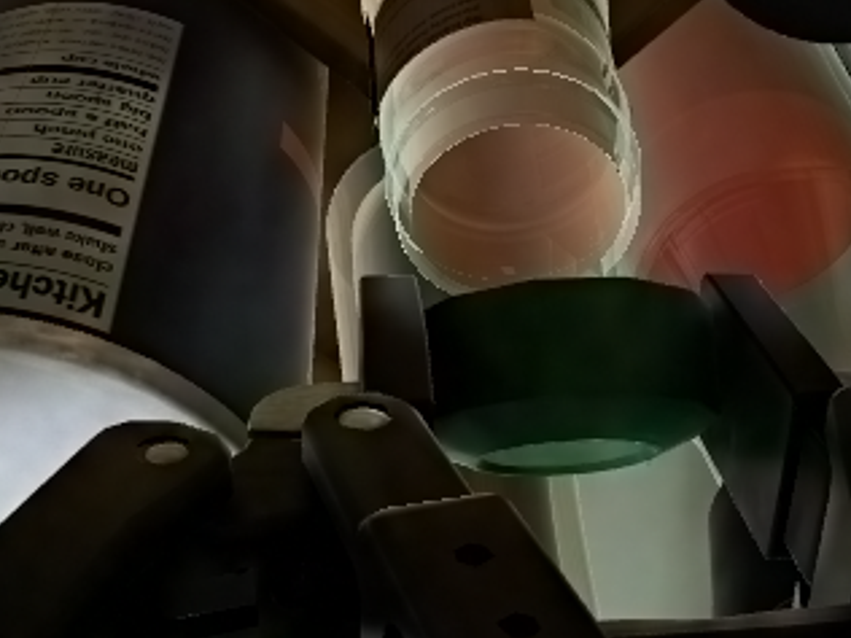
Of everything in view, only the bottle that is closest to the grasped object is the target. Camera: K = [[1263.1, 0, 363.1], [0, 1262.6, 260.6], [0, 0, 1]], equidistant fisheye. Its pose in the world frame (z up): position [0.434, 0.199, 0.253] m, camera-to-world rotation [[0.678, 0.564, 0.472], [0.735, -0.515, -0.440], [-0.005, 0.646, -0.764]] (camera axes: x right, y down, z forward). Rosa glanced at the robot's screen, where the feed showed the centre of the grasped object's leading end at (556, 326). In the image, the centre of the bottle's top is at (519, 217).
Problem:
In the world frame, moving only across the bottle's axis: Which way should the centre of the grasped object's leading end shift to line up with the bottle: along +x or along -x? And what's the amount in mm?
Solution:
-x, 4.3 mm
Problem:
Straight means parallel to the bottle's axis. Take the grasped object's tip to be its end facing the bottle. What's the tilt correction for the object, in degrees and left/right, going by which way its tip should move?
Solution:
4° left
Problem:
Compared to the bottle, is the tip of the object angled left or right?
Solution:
Right.
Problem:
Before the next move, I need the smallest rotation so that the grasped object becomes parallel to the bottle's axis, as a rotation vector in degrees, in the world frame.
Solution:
[-19, -23, 0]
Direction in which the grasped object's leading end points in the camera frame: [-0.03, -0.94, 0.34]
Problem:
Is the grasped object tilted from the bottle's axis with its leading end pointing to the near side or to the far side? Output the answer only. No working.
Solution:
Near side
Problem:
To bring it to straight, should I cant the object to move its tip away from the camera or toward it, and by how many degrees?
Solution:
Tip away from the camera, 30°
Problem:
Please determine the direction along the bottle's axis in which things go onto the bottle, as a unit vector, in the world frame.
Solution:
[0.00, 0.00, -1.00]
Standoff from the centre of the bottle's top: 19.3 mm
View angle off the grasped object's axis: 74°
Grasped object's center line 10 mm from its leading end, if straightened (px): (565, 381)
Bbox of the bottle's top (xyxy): [396, 115, 642, 308]
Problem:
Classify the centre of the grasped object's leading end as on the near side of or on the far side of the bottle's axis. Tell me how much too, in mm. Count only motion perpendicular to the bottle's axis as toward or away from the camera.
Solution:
Far side, 3.4 mm
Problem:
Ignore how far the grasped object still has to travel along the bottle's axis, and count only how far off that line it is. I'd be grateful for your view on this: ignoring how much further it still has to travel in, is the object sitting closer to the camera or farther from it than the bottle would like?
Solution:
farther
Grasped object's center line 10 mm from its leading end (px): (561, 401)
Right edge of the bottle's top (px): (642, 198)
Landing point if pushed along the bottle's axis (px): (541, 233)
